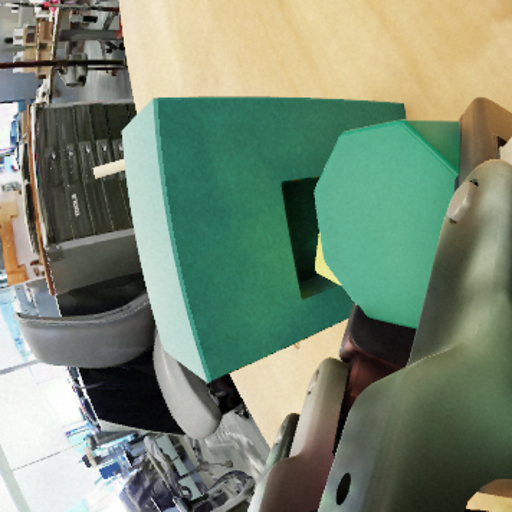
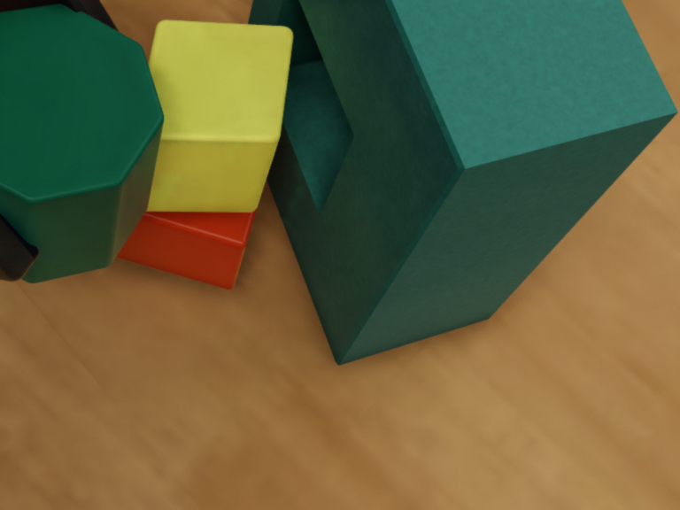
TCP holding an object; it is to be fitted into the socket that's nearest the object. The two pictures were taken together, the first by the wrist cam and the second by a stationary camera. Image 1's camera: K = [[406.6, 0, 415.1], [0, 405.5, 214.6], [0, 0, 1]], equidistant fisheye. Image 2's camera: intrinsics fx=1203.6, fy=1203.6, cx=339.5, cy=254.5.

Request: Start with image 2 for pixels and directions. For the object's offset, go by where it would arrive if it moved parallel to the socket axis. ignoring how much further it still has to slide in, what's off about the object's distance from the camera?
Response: it's too close
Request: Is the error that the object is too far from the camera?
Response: No
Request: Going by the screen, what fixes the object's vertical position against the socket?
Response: Bring it lower
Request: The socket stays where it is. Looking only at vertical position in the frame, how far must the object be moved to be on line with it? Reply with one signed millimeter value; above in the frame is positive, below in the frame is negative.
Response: -2 mm
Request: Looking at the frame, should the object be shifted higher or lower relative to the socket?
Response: Lower
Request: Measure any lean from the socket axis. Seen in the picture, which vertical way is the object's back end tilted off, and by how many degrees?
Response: Up, 3°
